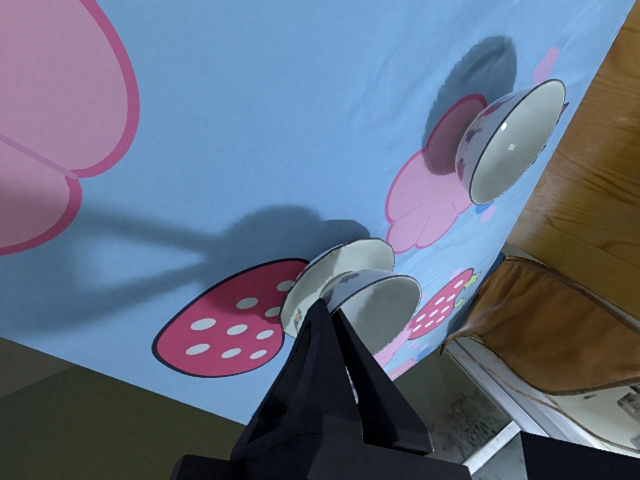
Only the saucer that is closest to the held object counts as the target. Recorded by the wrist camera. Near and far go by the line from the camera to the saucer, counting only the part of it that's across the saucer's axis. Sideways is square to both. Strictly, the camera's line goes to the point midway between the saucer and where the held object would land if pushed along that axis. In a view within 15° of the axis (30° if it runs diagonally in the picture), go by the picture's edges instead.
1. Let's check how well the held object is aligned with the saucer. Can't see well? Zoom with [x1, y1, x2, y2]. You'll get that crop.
[200, 150, 430, 380]
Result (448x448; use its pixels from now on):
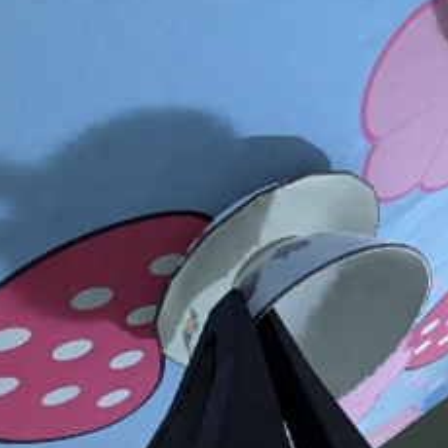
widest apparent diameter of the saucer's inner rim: 258 px
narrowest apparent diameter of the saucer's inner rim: 127 px
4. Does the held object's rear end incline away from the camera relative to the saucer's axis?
no
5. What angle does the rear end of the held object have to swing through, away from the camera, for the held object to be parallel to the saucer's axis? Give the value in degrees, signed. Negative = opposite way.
+5
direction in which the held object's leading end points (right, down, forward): [-0.44, -0.53, 0.73]
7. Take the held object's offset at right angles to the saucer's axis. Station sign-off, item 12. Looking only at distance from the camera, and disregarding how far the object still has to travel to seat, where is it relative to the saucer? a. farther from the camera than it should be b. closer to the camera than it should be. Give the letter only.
b
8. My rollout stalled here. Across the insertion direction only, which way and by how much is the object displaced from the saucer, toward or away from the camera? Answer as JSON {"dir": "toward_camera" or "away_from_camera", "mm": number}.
{"dir": "toward_camera", "mm": 16.4}
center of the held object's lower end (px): [275, 274]
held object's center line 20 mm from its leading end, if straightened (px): [304, 312]
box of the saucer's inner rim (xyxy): [158, 177, 375, 365]
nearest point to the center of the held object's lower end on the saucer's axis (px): [286, 290]
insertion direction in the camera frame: [-0.49, -0.57, 0.66]
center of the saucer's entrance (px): [278, 279]
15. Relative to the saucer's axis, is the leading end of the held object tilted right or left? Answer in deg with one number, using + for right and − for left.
+1
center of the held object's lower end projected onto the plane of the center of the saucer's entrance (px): [267, 263]
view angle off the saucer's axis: 62 degrees
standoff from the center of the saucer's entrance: 6.3 mm
